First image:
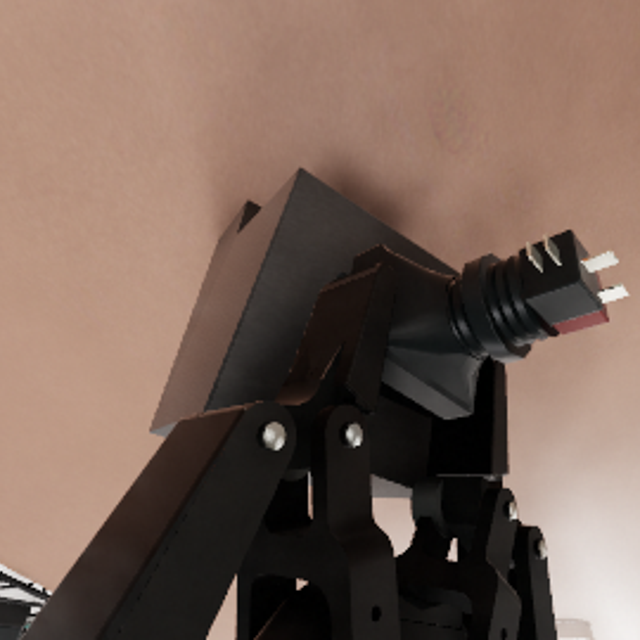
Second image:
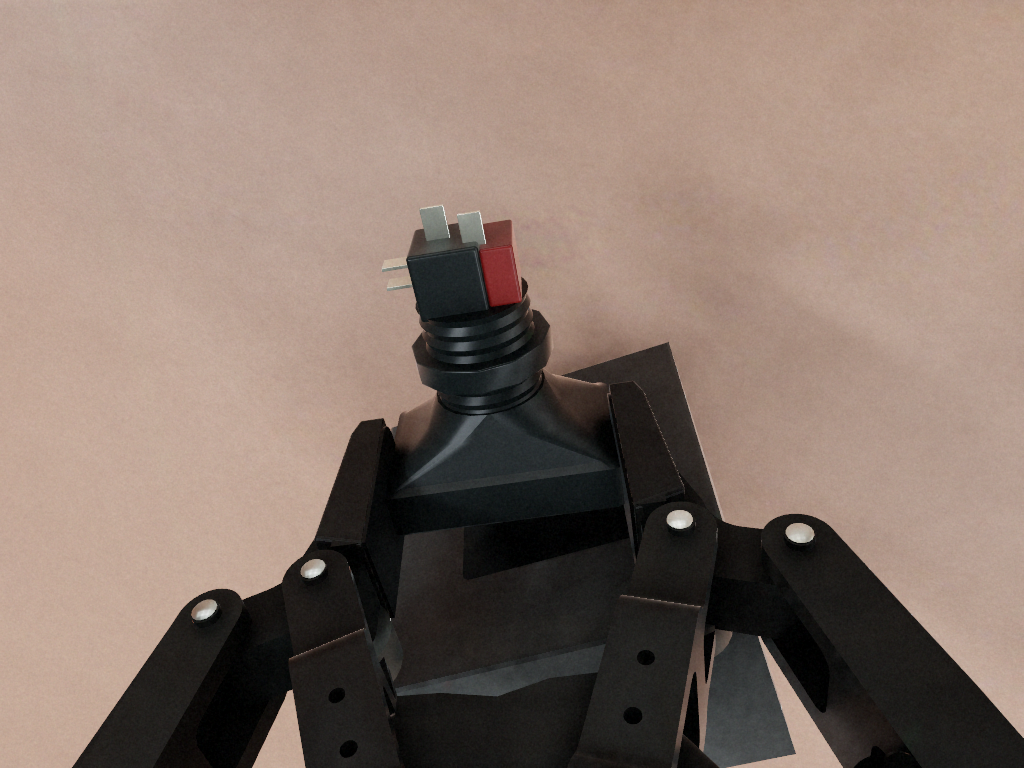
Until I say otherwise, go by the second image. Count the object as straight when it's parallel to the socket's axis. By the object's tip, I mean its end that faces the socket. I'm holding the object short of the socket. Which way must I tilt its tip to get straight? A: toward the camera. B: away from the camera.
B
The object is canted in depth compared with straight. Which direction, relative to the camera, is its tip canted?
Toward the camera
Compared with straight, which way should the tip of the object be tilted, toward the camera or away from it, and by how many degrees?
Away from the camera, 5°
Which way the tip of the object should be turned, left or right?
It should be turned to the right.
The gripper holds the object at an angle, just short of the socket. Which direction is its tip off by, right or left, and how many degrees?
Left, 13 degrees
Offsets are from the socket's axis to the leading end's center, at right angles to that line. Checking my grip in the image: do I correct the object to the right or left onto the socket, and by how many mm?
Right, 8.3 mm
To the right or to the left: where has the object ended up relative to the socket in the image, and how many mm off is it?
To the left, 8.3 mm
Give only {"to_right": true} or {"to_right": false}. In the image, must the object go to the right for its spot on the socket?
{"to_right": true}
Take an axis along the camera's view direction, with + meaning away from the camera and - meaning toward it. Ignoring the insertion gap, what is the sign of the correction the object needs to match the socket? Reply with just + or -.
+
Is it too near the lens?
Yes
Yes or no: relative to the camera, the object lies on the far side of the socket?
No
